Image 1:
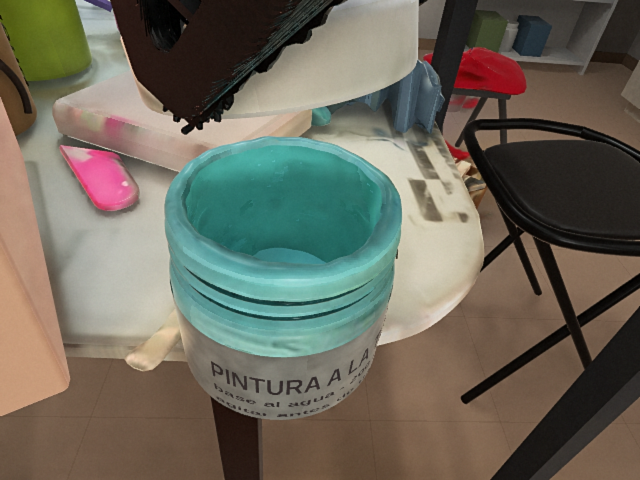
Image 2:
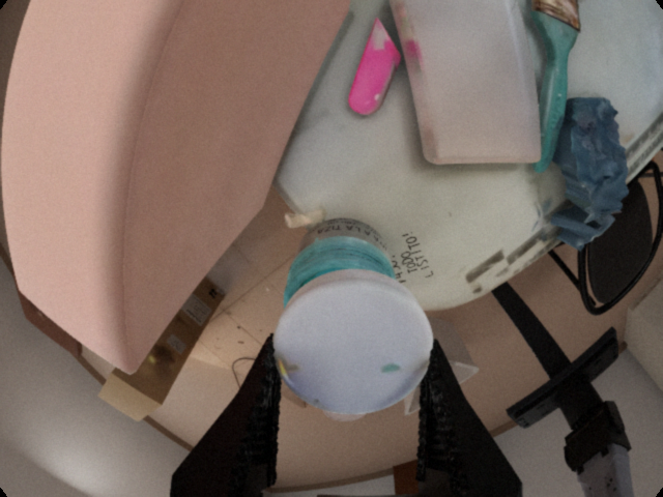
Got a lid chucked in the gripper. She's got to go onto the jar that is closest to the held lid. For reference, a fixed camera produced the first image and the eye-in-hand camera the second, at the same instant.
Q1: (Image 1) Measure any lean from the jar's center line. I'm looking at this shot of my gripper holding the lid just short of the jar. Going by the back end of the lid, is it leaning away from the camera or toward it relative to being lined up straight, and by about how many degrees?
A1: Away from the camera, 8°
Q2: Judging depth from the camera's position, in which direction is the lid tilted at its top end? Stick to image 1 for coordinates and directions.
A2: Away from the camera's position
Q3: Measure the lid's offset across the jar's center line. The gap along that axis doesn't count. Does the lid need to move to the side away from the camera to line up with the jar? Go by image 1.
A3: No
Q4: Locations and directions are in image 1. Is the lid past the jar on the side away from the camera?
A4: Yes
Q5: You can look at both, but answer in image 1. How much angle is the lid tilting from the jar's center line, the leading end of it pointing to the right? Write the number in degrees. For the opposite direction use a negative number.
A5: 11
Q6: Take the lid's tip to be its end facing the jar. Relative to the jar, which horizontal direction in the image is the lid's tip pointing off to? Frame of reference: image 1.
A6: Right
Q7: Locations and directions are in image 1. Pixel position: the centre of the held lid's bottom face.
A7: (279, 71)
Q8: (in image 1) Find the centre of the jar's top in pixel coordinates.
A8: (287, 190)
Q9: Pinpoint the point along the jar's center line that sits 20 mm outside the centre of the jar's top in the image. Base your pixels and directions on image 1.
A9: (289, 126)
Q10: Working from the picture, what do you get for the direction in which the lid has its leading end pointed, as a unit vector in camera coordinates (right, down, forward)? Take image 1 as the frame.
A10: [0.11, 0.82, 0.56]
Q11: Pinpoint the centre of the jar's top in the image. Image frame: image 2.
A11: (341, 314)
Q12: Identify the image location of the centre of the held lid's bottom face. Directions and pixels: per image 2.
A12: (352, 339)
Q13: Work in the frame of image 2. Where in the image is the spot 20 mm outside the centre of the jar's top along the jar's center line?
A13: (340, 337)
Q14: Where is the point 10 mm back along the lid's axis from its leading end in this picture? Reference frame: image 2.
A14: (352, 350)
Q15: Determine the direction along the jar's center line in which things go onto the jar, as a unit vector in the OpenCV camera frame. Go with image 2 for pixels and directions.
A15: [0.05, -0.41, 0.91]
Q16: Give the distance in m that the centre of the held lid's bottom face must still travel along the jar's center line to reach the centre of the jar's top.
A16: 0.0301 m
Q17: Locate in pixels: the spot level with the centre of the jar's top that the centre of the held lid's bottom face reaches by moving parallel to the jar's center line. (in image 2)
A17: (351, 302)
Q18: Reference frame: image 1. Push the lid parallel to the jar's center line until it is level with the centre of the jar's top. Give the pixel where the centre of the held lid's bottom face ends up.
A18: (278, 172)
